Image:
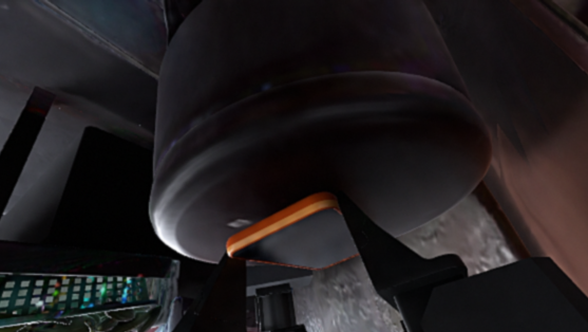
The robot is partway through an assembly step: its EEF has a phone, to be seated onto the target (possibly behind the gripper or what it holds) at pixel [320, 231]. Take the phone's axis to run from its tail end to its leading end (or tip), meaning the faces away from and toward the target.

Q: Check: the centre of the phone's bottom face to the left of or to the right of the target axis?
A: Left

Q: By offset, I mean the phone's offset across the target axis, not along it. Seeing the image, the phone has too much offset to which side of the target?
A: The left

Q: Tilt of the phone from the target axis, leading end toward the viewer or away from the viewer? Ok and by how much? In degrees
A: Away, 1°

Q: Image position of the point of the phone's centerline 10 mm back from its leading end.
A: [323, 247]

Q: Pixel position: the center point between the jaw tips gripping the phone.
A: [287, 219]

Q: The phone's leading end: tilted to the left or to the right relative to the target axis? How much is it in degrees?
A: Left, 7°

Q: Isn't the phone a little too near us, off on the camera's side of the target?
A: Yes

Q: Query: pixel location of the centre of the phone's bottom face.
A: [319, 237]

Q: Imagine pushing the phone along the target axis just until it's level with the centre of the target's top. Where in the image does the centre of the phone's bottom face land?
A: [316, 225]

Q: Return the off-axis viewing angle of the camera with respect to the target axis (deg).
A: 73°

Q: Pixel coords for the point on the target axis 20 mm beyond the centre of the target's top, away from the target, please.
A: [324, 251]
